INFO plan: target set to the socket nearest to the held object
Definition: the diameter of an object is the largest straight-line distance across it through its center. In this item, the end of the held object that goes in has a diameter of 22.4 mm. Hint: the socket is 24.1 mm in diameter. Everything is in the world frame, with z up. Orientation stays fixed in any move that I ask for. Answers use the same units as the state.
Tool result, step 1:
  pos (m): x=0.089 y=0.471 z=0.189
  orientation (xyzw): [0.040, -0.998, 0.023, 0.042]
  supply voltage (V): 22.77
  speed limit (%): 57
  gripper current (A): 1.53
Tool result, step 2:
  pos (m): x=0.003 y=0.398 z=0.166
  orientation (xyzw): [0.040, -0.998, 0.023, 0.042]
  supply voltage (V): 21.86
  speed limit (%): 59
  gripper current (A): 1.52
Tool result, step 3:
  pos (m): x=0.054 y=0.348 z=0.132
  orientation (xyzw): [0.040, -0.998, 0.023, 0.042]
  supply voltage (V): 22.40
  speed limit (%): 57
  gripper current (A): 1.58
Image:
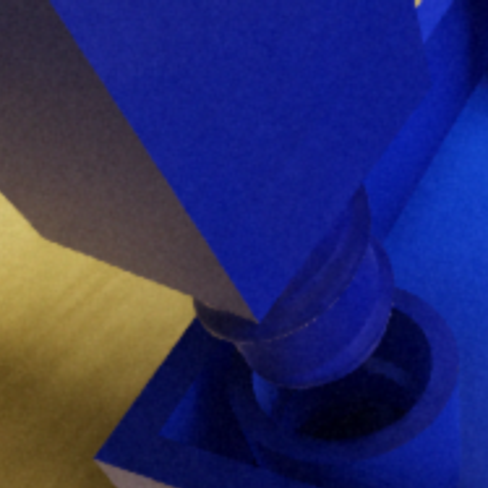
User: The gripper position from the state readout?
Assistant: x=0.054 y=0.348 z=0.132

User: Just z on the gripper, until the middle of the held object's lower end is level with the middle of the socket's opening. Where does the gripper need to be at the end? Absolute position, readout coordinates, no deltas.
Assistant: x=0.054 y=0.348 z=0.126

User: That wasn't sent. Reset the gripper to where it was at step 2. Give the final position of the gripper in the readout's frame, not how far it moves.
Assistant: x=0.003 y=0.398 z=0.166
